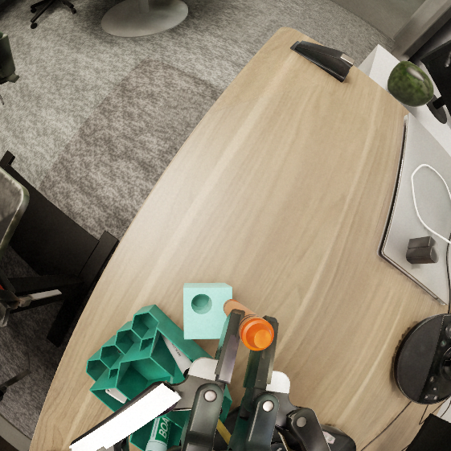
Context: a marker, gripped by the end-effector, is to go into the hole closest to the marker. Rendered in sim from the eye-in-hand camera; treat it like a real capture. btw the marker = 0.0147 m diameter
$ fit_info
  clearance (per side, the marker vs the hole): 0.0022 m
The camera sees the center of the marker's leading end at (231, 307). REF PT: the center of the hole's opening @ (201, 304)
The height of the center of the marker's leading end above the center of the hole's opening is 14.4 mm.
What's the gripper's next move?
Tilt the marker's tail end 3 degrees right and 4 degrees down in the image, pivoting on its leading end. Shift the marker 24.9 mm left. Then guide it straight in.
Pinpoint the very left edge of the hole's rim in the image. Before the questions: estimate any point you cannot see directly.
(191, 304)
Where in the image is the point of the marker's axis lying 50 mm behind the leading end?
(239, 315)
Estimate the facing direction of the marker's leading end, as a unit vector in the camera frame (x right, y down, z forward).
[-0.05, 0.18, 0.98]
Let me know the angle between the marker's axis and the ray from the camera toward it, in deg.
9 degrees
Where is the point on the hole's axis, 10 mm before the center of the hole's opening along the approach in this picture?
(202, 306)
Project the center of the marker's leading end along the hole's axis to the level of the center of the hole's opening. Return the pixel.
(228, 304)
